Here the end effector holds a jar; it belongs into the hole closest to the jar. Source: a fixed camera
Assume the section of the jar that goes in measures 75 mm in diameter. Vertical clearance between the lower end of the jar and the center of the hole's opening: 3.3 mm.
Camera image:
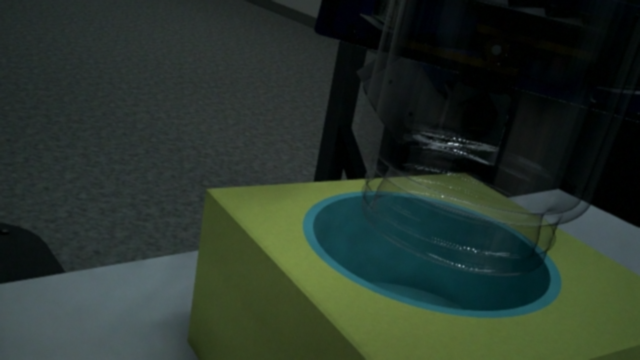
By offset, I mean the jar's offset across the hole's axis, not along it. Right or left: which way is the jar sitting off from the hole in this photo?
right
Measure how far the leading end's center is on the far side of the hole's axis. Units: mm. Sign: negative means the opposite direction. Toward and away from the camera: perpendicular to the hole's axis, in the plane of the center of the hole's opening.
7.9
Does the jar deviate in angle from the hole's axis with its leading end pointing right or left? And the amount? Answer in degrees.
2.1° left
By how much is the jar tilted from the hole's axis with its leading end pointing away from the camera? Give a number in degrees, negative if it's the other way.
-1.8
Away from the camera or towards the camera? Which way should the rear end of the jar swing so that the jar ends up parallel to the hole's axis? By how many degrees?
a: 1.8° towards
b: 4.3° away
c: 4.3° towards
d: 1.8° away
a
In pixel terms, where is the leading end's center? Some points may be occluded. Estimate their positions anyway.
(450, 230)
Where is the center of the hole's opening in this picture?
(430, 244)
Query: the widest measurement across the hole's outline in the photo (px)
244
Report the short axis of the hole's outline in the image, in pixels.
100
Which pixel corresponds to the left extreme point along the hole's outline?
(317, 213)
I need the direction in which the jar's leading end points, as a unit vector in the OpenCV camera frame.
[-0.22, 0.92, 0.34]
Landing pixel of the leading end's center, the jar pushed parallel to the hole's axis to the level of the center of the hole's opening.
(448, 239)
